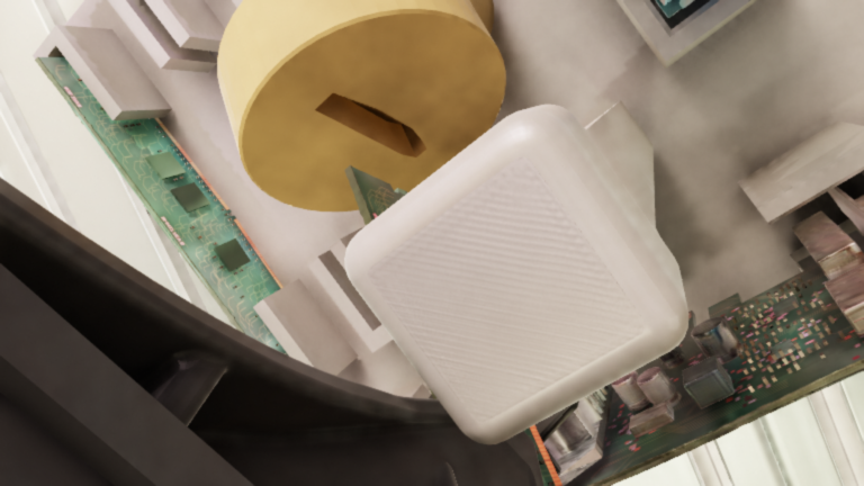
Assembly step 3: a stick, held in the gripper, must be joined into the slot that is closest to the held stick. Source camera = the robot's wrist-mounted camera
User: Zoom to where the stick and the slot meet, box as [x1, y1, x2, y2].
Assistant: [250, 60, 490, 300]
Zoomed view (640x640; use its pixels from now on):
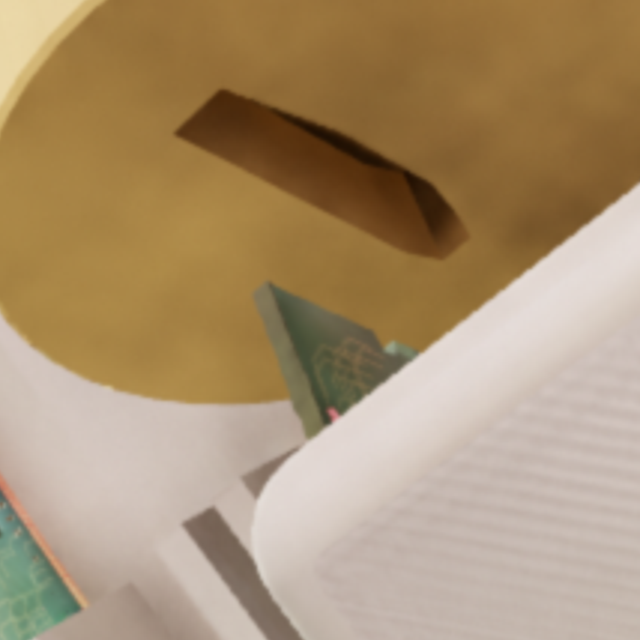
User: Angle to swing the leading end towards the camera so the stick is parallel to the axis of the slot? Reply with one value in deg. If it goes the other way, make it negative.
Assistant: -1
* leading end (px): (378, 341)
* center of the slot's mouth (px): (345, 179)
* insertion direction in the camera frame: [-0.35, -0.80, 0.48]
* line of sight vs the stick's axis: 56°
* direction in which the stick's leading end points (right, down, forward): [-0.36, -0.81, 0.47]
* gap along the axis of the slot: 17 mm
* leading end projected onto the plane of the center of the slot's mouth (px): (314, 192)
